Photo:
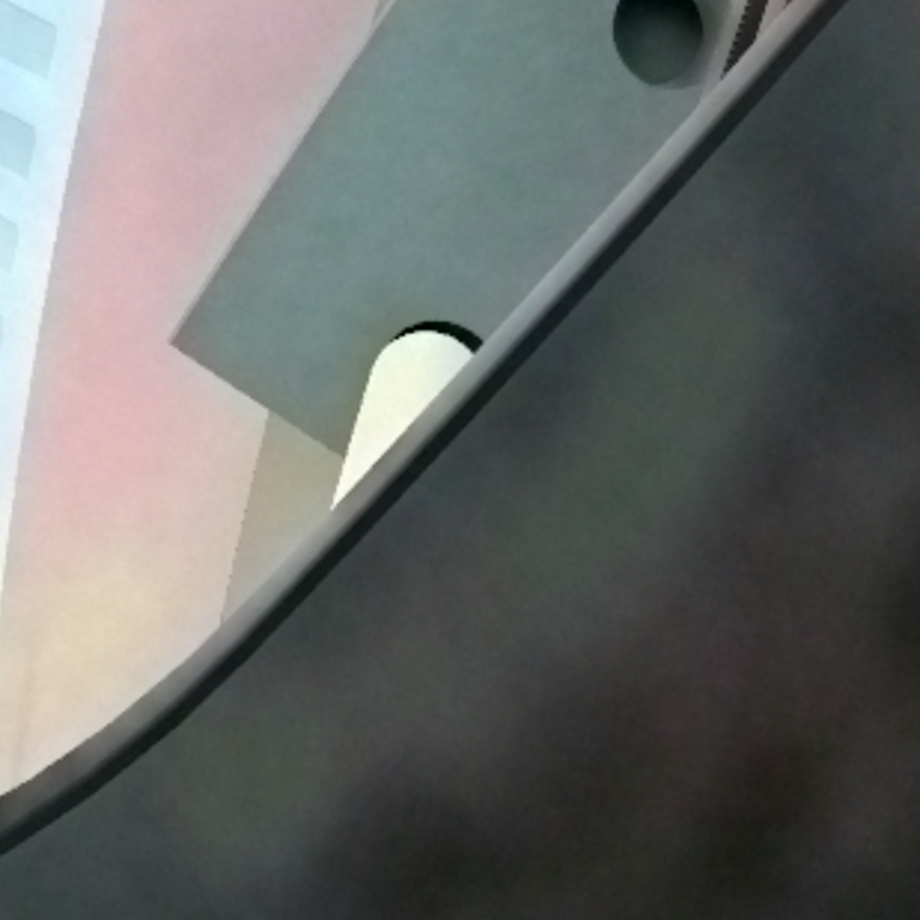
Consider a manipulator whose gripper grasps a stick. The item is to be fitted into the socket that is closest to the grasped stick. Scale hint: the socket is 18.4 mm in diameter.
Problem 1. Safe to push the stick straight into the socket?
No. Shift the stick 1.1 mm right and 4.7 mm toward the bottom of the picture. Then guide it straight in.
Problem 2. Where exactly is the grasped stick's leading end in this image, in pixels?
(426, 386)
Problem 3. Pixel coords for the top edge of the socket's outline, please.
(434, 320)
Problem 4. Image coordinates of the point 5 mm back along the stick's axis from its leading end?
(425, 395)
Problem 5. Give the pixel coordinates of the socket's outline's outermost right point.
(498, 380)
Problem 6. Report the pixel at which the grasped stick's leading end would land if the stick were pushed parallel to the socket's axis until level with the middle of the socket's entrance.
(428, 350)
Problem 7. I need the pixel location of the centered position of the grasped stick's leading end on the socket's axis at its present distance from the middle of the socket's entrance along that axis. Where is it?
(436, 420)
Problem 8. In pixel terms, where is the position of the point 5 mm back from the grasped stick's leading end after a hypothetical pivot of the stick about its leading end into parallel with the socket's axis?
(426, 395)
